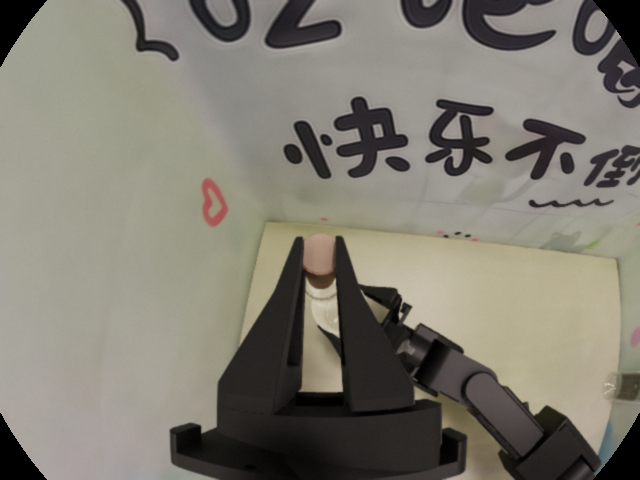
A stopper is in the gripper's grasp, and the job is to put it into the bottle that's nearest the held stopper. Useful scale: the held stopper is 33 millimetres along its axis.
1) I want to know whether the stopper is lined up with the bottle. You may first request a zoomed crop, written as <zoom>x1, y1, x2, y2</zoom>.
<zoom>270, 210, 370, 310</zoom>
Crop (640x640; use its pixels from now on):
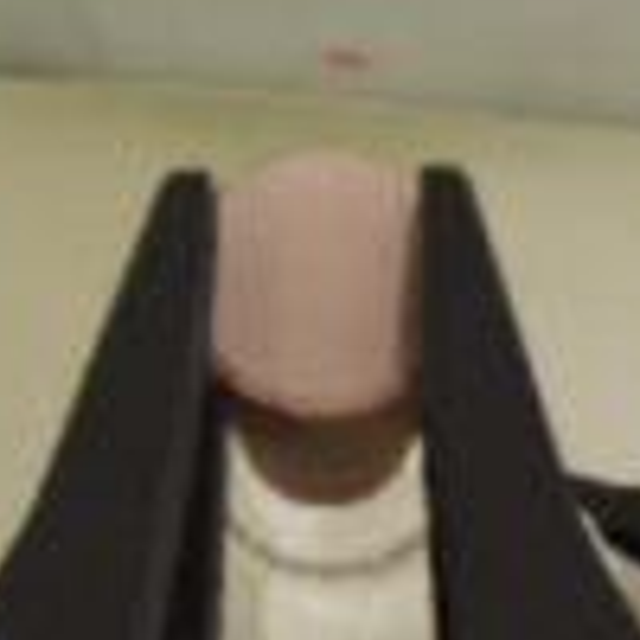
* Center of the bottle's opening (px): [332, 435]
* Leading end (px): [326, 426]
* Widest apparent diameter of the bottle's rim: 227 px
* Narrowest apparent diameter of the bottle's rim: 217 px
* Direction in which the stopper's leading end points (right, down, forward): [0.01, 0.49, 0.87]
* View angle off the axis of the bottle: 14°
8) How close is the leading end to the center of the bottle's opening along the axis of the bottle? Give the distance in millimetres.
Unclear when looking along the axis: probably 0 to 16 mm. A look from the side would settle it.
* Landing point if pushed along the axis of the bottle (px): [330, 432]
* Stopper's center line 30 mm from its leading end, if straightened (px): [273, 345]
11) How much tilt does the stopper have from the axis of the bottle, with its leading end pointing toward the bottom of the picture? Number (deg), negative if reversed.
9
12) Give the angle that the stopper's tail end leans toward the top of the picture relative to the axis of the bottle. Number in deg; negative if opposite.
9
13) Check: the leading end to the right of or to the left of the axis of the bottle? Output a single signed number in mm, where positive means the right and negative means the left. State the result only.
-0.2
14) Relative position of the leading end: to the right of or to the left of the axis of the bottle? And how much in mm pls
Left, 0.2 mm
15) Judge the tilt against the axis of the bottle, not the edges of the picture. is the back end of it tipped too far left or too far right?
right
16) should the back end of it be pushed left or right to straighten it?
left
